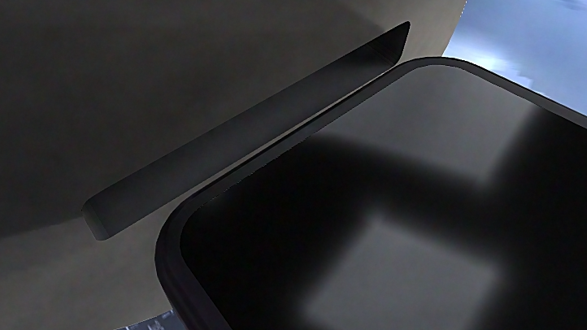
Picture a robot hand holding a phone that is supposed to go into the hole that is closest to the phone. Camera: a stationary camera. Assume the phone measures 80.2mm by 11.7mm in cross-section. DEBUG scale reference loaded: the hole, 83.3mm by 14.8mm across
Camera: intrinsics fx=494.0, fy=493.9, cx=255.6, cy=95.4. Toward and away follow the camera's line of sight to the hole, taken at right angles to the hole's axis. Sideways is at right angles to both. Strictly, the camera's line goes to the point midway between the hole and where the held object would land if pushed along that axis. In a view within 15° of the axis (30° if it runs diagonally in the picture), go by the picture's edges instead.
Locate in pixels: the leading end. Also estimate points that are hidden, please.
(303, 139)

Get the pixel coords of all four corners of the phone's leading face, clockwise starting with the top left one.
(161, 207), (410, 52), (408, 89), (176, 242)

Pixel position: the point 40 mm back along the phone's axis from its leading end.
(466, 268)

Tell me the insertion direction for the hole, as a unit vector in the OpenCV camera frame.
[-0.60, -0.59, 0.54]

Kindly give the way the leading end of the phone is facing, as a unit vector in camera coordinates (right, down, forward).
[-0.58, -0.45, 0.68]

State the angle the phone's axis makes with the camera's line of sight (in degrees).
55°

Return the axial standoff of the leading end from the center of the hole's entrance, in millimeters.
6.0 mm

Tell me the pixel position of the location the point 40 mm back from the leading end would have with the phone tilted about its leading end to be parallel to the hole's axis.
(457, 288)

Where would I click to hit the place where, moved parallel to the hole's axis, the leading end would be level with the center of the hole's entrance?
(285, 122)

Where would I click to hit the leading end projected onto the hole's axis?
(291, 136)

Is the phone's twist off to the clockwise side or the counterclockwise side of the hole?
counterclockwise

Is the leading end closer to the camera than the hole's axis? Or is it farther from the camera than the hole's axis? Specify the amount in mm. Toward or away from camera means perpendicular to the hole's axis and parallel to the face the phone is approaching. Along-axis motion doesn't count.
Farther, 5.2 mm

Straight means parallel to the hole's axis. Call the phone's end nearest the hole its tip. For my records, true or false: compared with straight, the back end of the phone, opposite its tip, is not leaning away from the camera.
True

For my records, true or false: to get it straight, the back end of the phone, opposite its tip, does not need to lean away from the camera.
False

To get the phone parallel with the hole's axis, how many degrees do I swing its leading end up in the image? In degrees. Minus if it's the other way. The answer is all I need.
5

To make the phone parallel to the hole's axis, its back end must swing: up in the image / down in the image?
Down
